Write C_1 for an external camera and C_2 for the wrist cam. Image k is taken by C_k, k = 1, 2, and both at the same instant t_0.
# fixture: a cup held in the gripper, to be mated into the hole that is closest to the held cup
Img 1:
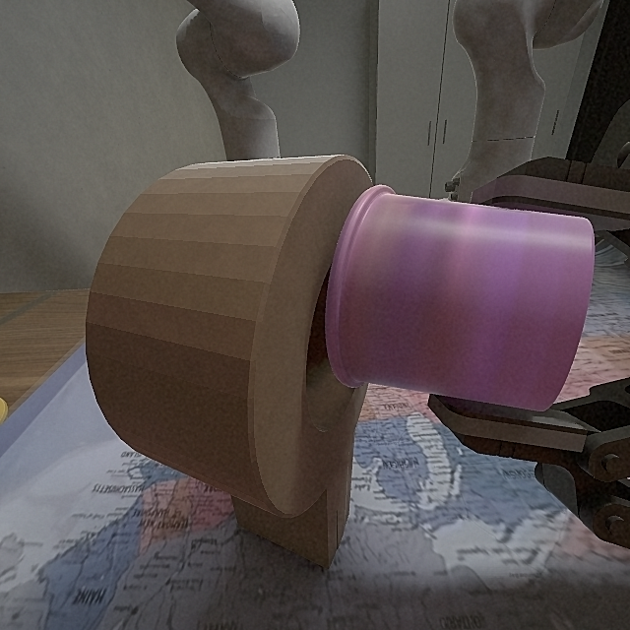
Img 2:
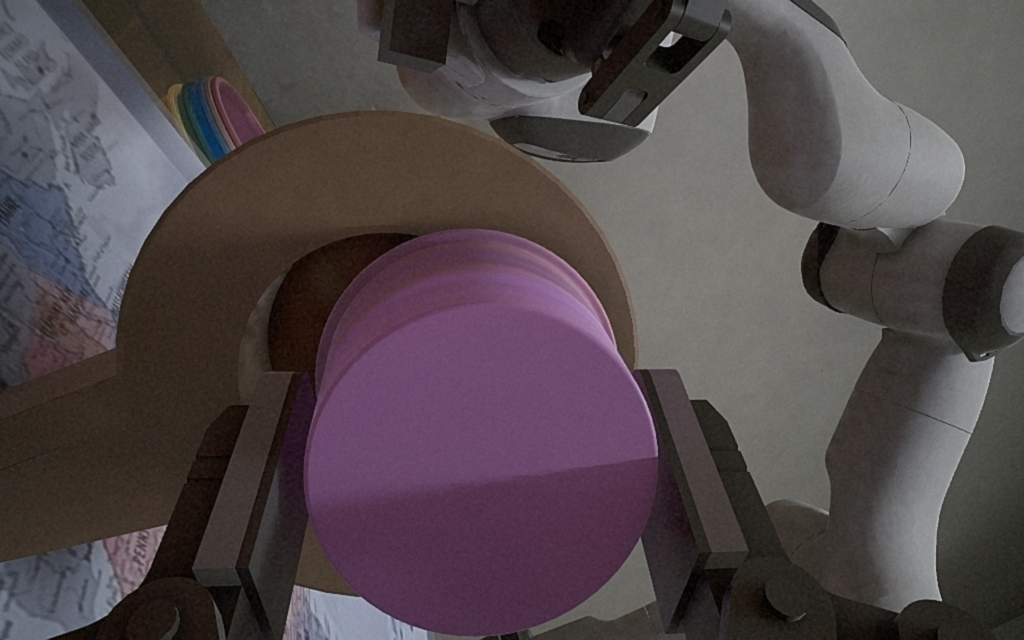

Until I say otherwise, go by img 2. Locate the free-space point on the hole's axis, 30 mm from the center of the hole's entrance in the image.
[384, 433]
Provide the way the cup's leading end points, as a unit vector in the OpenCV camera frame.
[-0.11, -0.18, 0.98]
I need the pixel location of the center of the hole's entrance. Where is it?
[391, 379]
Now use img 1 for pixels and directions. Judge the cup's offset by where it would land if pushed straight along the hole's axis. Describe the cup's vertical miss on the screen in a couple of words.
Too far up
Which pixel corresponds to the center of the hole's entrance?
[346, 336]
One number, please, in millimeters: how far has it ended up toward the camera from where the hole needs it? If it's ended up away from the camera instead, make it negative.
+3.7 mm
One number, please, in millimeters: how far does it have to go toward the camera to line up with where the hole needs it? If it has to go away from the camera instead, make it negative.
-3.7 mm
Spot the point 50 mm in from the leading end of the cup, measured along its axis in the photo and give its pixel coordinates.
[540, 314]
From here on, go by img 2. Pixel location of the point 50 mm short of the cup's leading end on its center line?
[484, 467]
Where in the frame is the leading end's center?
[470, 379]
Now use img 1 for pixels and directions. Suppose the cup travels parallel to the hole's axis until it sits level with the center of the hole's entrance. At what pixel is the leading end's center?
[350, 287]
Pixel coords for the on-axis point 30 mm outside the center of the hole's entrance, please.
[432, 351]
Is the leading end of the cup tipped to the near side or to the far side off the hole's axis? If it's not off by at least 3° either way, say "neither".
Far side
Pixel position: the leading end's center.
[369, 289]
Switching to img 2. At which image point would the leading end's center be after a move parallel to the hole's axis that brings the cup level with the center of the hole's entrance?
[468, 369]
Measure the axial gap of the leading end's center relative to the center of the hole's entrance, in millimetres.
6.7 mm
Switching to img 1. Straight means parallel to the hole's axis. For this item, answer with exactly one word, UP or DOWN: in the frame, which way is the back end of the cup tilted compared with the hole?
DOWN
